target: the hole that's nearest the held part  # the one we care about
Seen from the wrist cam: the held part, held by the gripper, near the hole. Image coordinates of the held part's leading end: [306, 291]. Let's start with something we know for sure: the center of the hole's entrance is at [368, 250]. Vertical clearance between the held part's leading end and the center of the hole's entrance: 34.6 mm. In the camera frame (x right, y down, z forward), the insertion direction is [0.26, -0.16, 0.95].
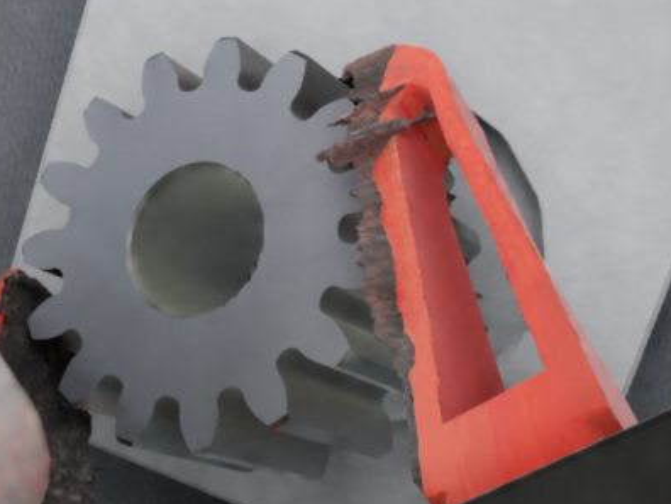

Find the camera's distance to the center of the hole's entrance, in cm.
21.0 cm
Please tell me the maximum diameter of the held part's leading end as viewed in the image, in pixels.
377
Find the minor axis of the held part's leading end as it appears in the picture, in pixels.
326
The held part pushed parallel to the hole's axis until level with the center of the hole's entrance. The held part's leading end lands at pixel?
[368, 244]
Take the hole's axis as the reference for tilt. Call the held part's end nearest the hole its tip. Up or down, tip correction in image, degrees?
Up 21.5°
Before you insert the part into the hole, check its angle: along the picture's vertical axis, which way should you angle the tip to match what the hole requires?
Up
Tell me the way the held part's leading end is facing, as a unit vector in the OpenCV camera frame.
[0.45, 0.23, 0.86]
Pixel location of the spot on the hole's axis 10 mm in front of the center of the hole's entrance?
[352, 262]
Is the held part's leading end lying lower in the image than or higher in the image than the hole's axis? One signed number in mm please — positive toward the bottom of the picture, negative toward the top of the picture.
-0.8
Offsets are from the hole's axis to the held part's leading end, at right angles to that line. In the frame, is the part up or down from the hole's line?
It's up from the line in the frame.
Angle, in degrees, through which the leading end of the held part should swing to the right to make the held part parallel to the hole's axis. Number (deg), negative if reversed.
-13.2
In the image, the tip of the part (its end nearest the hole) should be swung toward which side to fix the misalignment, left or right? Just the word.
left
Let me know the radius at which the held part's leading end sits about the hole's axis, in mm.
0.8
